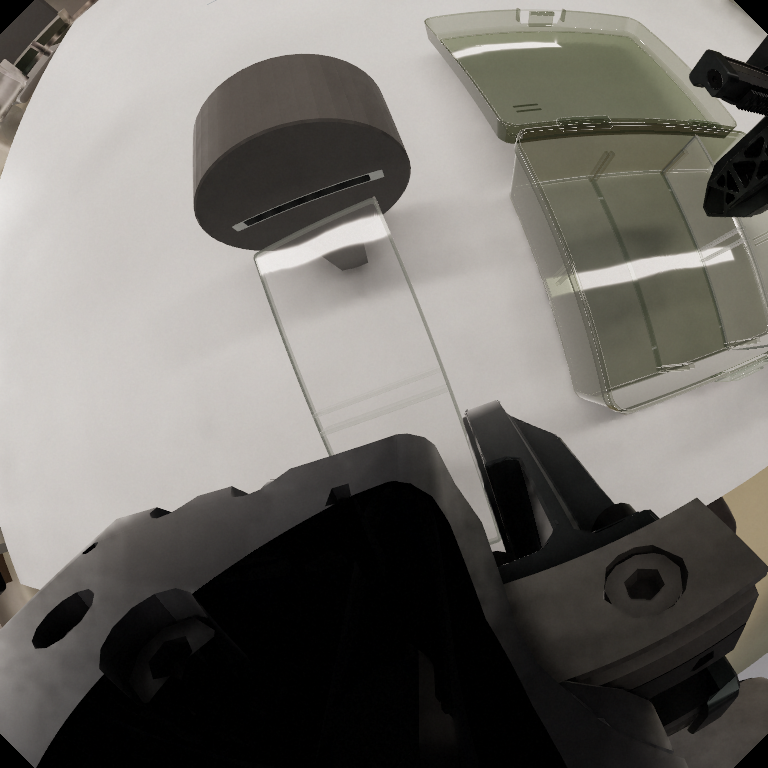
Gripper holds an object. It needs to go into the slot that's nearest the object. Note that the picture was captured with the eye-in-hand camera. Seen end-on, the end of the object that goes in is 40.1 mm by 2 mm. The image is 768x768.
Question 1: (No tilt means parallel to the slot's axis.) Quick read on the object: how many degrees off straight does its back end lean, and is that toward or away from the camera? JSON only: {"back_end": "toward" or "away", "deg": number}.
{"back_end": "away", "deg": 7}
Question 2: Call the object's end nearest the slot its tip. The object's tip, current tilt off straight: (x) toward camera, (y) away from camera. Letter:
x
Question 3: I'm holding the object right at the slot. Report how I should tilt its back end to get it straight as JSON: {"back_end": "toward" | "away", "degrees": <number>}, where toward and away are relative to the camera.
{"back_end": "toward", "degrees": 7}
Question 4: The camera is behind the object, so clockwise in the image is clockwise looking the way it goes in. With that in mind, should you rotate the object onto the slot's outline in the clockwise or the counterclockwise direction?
Rotate it in the clockwise direction.
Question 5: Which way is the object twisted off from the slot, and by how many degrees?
Counterclockwise, 2°
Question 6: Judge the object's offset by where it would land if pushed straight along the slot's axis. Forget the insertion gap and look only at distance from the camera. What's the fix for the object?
Move it away from the camera.
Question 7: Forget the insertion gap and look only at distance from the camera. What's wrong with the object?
Too close to the camera.
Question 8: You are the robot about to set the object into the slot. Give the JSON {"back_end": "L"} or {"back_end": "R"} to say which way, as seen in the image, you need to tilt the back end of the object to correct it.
{"back_end": "L"}
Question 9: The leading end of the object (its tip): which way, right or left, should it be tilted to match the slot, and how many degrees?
Right, 7°
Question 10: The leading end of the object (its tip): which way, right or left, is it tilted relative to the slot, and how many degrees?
Left, 7°
